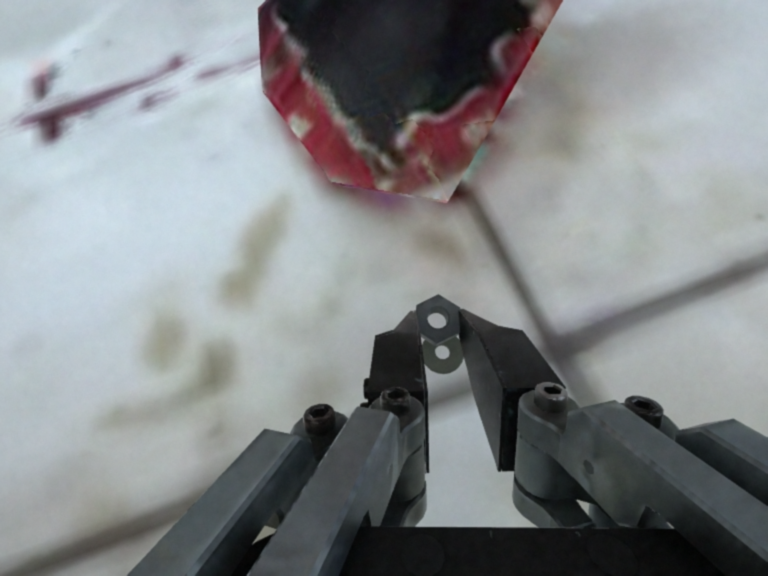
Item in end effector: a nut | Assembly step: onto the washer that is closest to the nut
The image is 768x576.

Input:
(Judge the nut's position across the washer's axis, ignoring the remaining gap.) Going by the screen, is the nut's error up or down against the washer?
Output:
The error is up on the screen.
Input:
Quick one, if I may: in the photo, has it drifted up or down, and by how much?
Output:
Up, 9 mm
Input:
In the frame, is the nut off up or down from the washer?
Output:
up
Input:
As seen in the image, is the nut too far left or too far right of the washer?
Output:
Too far left
